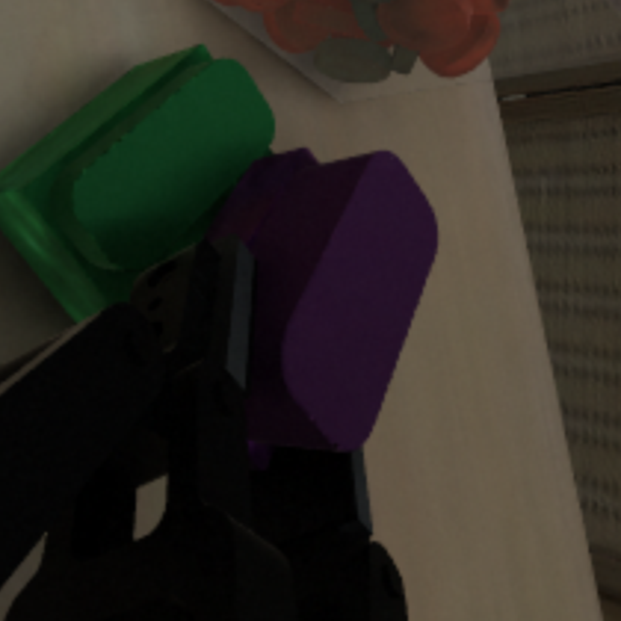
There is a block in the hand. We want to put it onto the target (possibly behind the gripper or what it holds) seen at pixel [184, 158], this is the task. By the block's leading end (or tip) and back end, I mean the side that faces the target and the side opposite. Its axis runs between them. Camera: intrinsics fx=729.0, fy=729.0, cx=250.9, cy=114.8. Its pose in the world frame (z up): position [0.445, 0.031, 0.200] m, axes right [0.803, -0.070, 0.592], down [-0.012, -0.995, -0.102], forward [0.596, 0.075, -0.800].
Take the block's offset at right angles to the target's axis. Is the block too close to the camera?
No.
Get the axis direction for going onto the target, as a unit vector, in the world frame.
[0.00, 0.00, -1.00]
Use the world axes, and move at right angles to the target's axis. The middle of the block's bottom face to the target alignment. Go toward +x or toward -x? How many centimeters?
-x, 0.53 cm
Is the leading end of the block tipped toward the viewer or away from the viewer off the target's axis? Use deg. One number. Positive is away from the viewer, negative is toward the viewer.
-9
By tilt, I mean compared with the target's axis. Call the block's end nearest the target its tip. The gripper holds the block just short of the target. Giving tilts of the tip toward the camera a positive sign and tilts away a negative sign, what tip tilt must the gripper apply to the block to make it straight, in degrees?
-9°
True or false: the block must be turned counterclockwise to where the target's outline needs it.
False
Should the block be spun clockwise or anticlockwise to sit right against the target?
clockwise
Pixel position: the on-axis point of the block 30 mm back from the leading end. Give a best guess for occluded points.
[335, 288]
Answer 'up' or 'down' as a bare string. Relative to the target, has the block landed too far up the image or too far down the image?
down
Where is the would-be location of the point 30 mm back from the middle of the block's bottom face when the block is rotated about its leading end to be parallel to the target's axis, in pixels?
[319, 312]
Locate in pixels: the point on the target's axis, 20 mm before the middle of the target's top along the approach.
[233, 153]
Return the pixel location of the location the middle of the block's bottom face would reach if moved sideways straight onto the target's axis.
[203, 156]
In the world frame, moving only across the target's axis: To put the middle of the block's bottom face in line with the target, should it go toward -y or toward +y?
+y
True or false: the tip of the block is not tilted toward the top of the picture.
True
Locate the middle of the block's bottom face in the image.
[231, 297]
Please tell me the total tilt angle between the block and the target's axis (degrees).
12°
